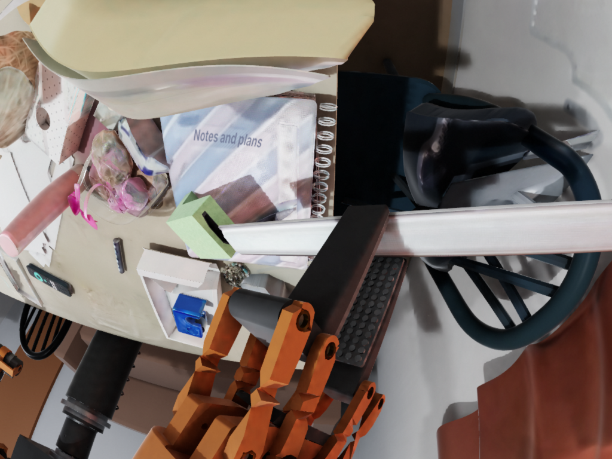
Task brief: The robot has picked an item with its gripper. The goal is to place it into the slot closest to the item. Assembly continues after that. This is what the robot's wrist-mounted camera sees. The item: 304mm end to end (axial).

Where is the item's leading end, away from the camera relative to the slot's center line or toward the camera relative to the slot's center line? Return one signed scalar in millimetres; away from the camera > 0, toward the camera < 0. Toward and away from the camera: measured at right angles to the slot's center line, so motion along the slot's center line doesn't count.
-7.2
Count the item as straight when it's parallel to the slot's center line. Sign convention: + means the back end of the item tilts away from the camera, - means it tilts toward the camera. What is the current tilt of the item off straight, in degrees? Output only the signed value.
+5
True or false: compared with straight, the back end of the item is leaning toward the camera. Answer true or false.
false
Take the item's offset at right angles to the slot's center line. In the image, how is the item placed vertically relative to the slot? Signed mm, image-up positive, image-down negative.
-9.8 mm
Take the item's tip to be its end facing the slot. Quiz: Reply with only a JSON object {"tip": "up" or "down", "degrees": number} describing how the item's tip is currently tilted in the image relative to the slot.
{"tip": "up", "degrees": 2}
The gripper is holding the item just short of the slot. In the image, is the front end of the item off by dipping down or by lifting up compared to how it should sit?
up
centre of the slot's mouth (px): (217, 230)
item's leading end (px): (230, 241)
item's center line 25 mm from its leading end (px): (252, 241)
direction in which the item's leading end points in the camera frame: [-0.80, 0.04, 0.59]
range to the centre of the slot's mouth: 25.3 cm
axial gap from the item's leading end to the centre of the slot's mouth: 28.5 mm
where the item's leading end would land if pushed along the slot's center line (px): (211, 243)
